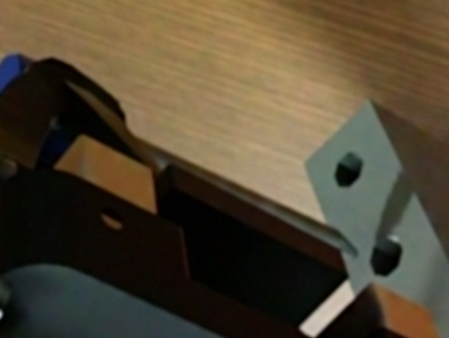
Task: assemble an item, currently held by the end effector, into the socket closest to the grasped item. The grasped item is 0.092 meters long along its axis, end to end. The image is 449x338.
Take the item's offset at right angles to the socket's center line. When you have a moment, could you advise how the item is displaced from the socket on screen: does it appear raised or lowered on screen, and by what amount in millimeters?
Lowered, 2.8 mm
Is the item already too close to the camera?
No
